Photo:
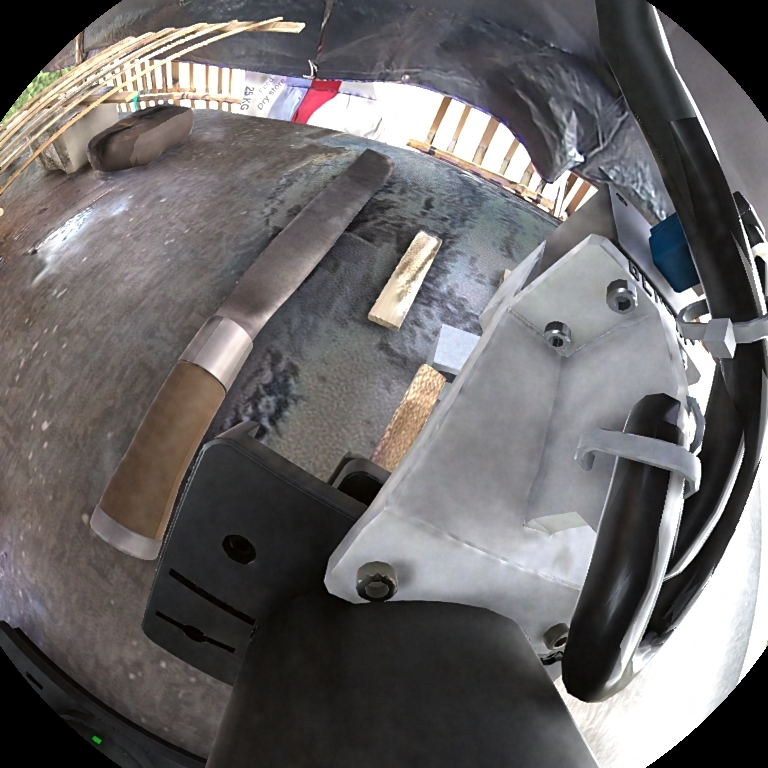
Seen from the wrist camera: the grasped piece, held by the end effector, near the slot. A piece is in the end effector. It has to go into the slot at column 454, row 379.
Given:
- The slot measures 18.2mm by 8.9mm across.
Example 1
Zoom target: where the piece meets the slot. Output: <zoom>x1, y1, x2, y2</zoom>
<zoom>360, 310, 520, 470</zoom>
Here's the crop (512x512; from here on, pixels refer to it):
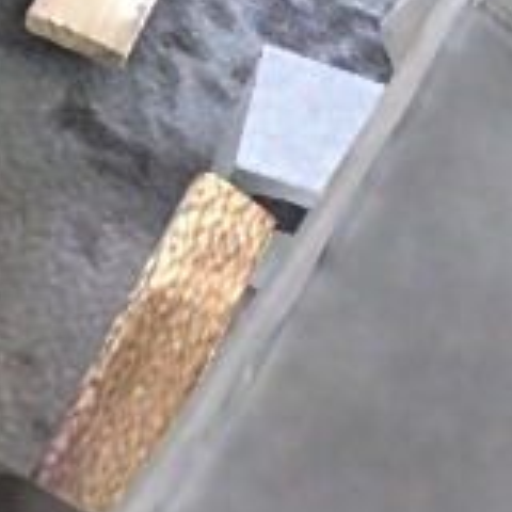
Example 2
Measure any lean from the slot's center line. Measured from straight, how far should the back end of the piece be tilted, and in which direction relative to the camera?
7°, toward the camera
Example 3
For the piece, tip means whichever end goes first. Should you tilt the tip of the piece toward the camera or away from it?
away
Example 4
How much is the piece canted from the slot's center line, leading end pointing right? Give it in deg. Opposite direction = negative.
12
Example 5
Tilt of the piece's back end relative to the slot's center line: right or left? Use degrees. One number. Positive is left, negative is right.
12
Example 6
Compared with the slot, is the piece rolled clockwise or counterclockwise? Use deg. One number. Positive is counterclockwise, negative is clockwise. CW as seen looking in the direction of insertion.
-19
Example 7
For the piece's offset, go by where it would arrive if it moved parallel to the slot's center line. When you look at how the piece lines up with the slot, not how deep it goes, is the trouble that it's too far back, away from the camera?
No
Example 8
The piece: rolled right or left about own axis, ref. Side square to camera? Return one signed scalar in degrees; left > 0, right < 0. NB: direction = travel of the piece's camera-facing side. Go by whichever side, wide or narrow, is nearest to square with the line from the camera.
-20
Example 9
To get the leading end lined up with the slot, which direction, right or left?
Right
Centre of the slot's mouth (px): (301, 222)
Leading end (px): (236, 199)
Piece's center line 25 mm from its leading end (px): (169, 329)
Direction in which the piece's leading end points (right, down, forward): [0.47, -0.82, 0.32]
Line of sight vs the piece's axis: 65°
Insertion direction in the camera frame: [0.28, -0.84, 0.47]
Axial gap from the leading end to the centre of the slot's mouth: 5 mm
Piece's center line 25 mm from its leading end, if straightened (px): (202, 333)
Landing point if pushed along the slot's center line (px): (242, 176)
